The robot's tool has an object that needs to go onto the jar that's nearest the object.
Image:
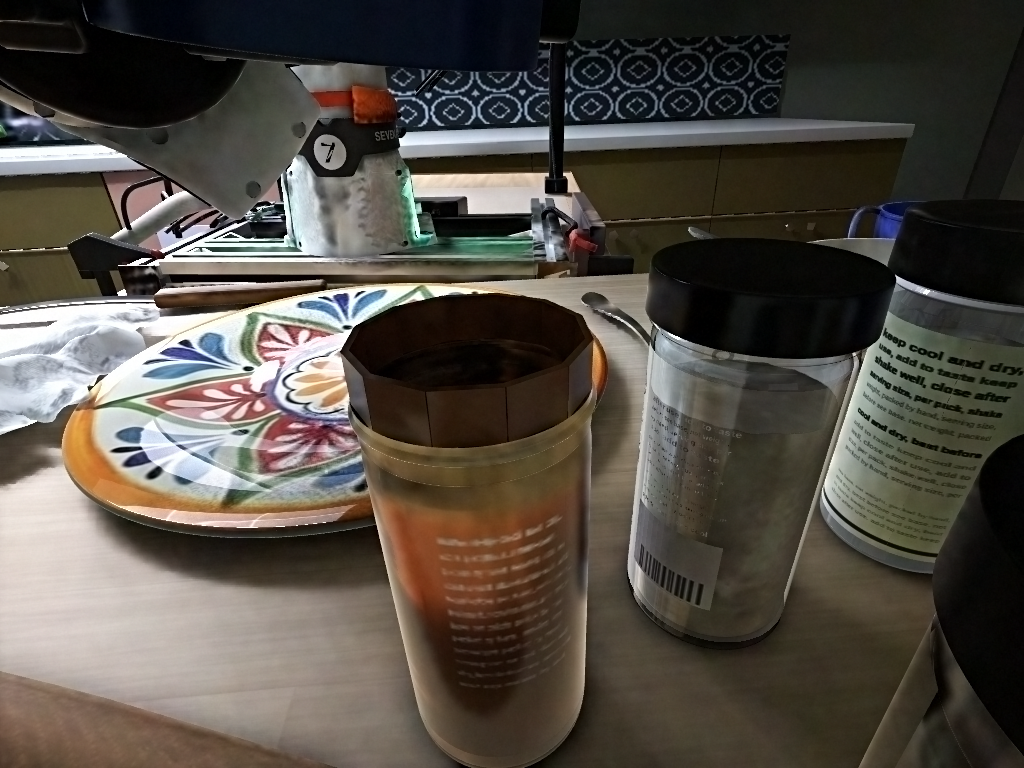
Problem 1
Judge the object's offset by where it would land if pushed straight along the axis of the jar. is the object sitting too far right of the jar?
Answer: no
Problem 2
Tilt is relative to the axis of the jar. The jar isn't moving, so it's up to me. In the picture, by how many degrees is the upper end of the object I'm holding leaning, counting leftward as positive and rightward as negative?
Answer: -6°
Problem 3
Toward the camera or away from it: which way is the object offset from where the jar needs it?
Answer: Toward
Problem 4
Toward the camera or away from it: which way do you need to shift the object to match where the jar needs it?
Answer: Away
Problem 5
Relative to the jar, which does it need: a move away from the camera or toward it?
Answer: away
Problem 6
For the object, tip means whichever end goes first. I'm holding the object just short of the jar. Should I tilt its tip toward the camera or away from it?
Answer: Toward the camera.
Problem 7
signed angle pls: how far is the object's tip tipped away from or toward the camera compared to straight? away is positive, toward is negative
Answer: +8°
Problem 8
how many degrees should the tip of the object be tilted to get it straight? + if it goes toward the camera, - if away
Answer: +8°
